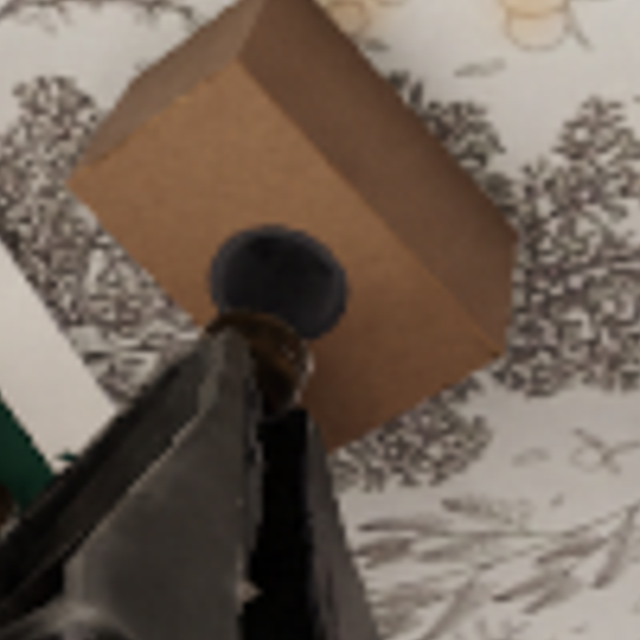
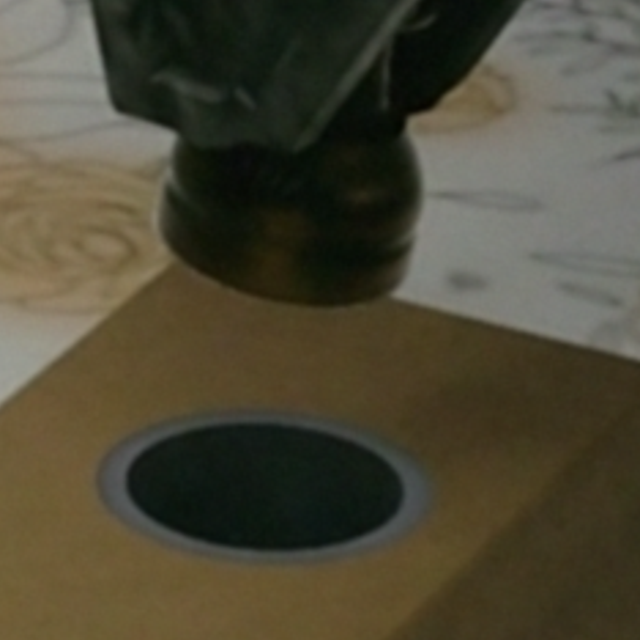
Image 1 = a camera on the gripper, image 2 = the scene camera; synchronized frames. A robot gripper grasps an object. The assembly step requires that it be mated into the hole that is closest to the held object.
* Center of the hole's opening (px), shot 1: (277, 286)
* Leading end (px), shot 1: (254, 351)
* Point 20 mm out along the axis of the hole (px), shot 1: (249, 364)
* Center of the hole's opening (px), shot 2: (264, 486)
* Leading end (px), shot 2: (280, 247)
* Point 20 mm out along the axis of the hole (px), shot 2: (280, 198)
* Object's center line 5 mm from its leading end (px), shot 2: (297, 176)
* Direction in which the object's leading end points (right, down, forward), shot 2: [-0.16, 0.85, 0.50]
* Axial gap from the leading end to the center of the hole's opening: 0.017 m
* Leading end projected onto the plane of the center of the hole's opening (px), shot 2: (267, 485)
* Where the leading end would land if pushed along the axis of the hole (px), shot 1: (277, 287)
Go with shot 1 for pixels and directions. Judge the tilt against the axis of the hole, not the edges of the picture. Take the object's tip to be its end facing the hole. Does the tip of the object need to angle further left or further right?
Further left
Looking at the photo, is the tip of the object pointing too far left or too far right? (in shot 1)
It's pointing too far right.
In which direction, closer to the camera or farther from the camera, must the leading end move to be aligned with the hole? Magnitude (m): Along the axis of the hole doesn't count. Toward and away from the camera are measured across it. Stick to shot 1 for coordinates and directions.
0.000 m
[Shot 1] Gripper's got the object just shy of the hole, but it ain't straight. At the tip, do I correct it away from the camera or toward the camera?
Away
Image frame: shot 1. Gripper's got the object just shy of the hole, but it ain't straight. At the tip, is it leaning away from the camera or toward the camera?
Toward
